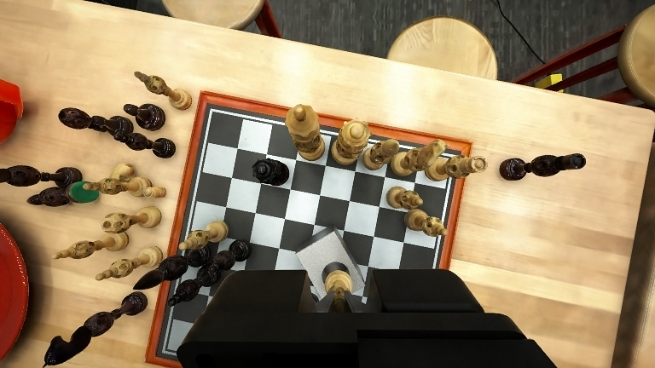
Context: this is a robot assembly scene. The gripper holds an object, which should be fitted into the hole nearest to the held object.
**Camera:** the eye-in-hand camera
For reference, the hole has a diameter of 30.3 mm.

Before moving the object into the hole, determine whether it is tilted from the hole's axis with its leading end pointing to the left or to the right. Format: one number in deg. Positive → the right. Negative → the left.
1
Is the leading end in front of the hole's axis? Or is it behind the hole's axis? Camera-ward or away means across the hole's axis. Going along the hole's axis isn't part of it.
behind
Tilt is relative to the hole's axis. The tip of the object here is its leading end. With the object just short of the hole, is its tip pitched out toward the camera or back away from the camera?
Back away from the camera
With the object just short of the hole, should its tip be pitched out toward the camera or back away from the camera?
Out toward the camera
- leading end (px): [338, 285]
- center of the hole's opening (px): [335, 276]
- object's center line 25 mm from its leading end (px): [338, 292]
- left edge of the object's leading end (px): [324, 286]
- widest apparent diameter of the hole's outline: 29 px
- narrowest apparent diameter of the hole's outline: 28 px
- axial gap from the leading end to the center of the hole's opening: 1.2 cm
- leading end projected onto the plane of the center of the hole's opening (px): [338, 279]
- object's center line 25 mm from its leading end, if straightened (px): [339, 298]
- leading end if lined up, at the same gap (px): [336, 281]
